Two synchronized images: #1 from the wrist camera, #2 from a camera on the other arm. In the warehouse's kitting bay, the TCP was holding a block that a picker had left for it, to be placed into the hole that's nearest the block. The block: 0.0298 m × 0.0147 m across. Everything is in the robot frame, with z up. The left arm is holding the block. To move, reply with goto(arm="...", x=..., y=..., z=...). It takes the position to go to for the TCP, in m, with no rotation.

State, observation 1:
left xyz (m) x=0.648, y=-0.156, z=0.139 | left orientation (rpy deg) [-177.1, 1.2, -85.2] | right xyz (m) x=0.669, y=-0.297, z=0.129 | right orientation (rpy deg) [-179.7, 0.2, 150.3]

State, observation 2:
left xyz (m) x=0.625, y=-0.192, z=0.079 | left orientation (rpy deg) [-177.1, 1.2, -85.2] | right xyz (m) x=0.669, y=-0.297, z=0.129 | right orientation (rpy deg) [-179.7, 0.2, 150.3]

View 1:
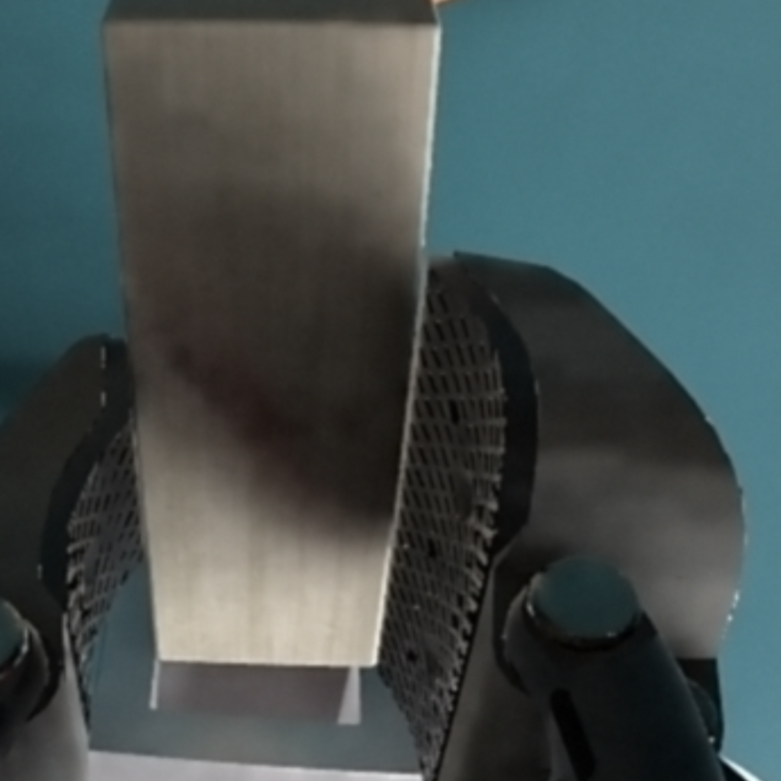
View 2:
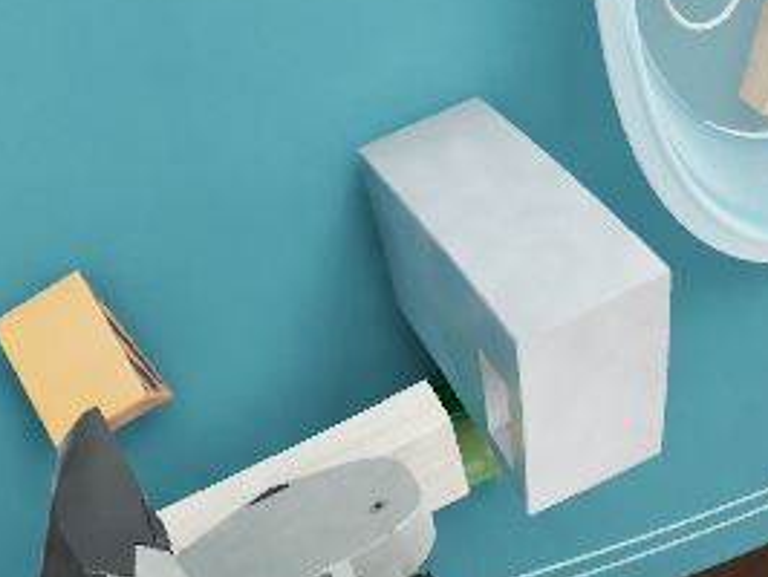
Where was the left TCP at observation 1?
x=0.648, y=-0.156, z=0.139
